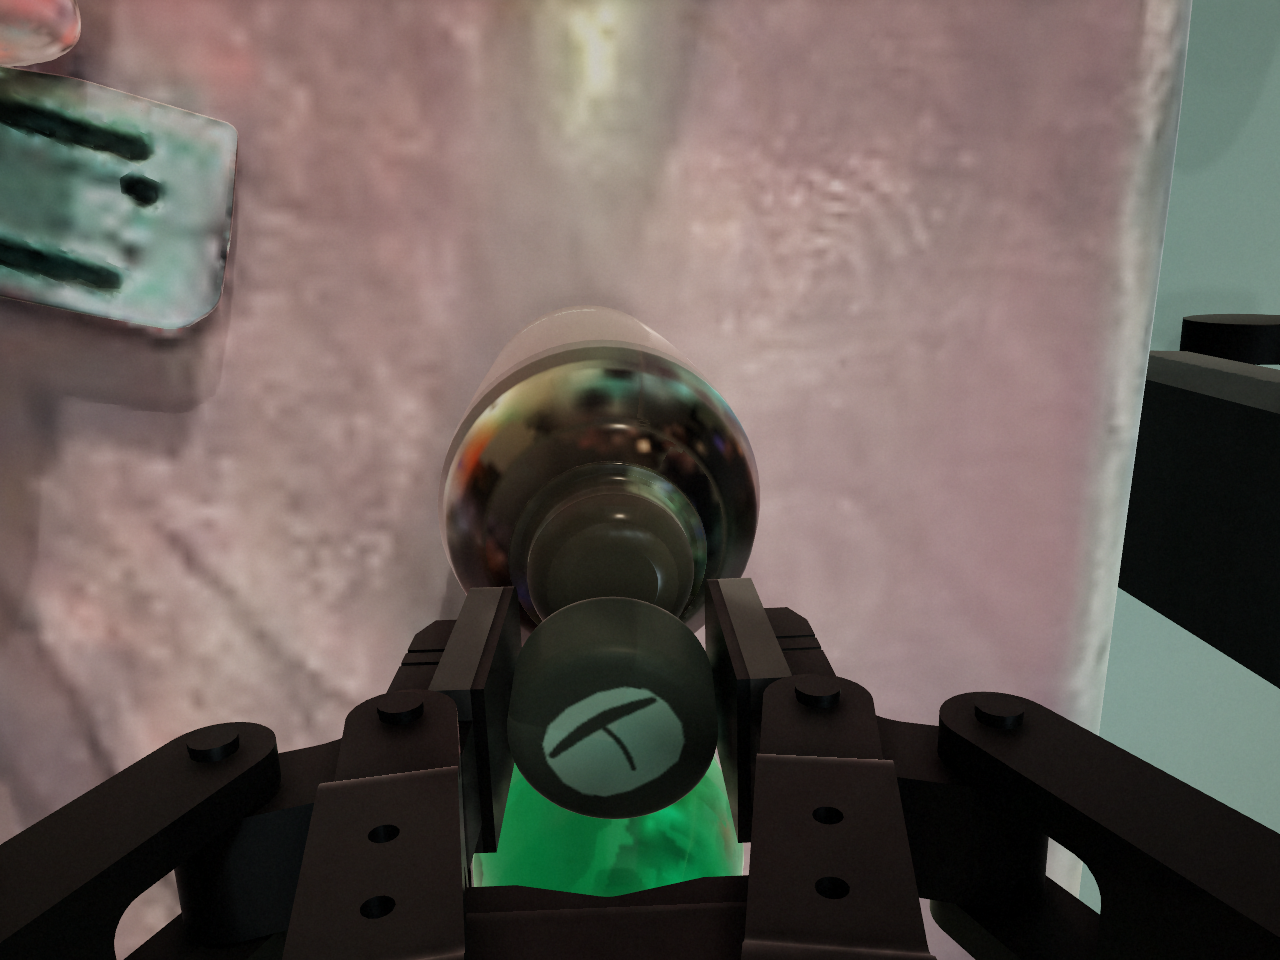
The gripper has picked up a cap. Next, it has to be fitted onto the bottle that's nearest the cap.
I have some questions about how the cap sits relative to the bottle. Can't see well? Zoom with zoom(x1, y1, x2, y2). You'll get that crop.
zoom(430, 450, 820, 840)
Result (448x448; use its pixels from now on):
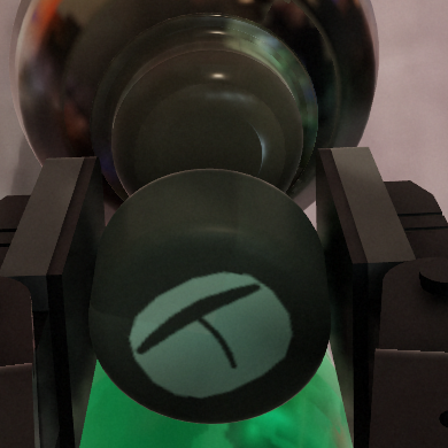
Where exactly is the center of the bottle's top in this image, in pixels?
(210, 158)
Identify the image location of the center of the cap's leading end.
(211, 261)
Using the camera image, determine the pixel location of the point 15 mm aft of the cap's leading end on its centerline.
(212, 334)
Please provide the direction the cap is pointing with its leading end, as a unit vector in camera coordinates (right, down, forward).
[-0.03, -0.39, 0.92]
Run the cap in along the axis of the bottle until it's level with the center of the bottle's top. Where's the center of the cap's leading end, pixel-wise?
(208, 244)
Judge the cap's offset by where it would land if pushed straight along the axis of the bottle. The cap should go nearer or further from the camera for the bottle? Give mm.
Nearer, 12.1 mm.
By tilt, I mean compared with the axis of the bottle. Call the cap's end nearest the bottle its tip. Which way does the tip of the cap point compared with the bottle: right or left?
Right
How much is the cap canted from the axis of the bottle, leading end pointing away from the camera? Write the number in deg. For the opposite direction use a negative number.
-8
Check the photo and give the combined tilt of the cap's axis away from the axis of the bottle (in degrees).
10 deg
